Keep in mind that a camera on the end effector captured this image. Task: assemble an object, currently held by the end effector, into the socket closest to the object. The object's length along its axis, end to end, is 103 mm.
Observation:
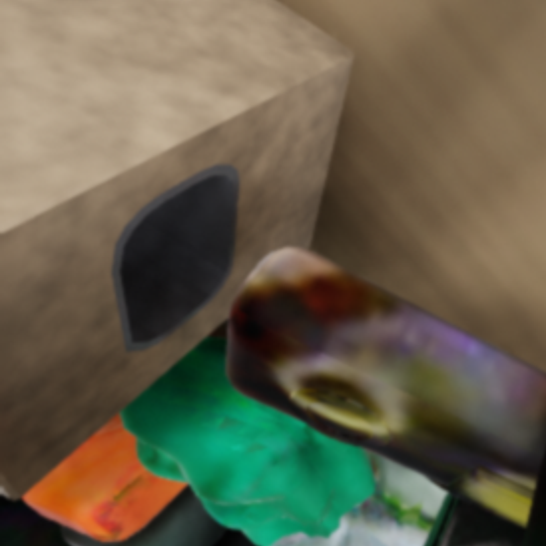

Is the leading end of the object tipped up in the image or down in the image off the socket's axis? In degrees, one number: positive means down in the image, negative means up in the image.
7

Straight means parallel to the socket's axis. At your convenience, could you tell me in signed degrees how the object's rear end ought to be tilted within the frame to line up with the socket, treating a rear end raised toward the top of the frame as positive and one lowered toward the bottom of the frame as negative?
-7°

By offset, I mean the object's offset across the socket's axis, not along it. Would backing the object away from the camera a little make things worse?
No

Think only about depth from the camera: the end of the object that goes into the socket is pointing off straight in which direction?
Toward the camera

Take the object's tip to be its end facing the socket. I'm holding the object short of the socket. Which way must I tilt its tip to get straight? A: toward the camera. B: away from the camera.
B
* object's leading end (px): (243, 310)
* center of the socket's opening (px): (183, 263)
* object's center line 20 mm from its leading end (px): (381, 376)
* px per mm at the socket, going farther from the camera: 3.1

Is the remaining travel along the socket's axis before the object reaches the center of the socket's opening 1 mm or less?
no
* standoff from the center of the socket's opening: 16.5 mm
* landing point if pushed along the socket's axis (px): (133, 241)
